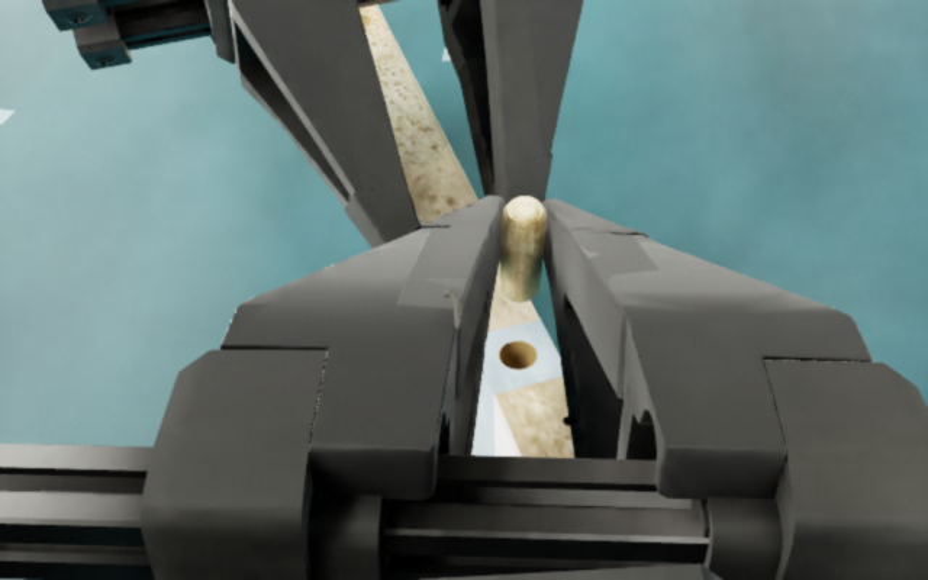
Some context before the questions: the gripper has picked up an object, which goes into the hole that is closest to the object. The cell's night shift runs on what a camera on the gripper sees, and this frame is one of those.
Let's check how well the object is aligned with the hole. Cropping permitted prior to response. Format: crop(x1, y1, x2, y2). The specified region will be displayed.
crop(370, 140, 660, 430)
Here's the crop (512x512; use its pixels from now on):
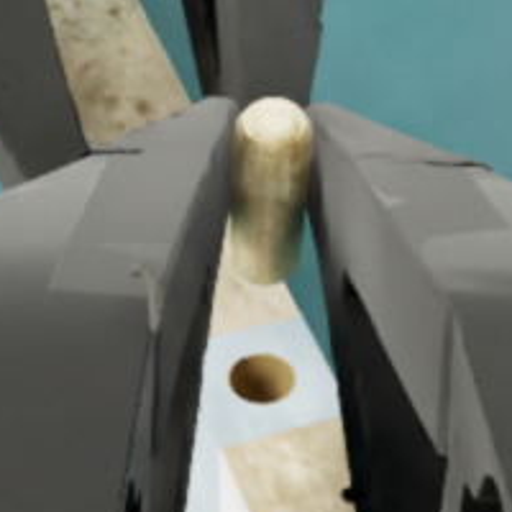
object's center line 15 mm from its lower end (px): [270, 181]

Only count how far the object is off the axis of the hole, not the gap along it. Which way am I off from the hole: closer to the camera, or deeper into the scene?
Deeper into the scene.

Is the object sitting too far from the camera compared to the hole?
Yes
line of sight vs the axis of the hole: 43 degrees
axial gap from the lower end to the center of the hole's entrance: 17.0 mm
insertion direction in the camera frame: [0.03, 0.73, 0.69]
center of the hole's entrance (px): [262, 378]

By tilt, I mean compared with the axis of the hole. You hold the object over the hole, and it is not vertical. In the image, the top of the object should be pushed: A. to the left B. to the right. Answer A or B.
A

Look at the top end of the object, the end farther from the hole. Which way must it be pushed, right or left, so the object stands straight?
Left

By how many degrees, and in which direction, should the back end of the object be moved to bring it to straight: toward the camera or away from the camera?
12°, away from the camera

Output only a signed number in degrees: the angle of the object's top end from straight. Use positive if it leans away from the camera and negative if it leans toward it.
-12
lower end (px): [264, 262]
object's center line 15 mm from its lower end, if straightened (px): [265, 159]
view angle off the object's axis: 35 degrees
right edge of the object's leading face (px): [299, 263]
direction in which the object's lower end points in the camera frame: [0.01, 0.57, 0.82]
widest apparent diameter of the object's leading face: 71 px
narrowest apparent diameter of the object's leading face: 57 px
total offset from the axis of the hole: 2.1 mm
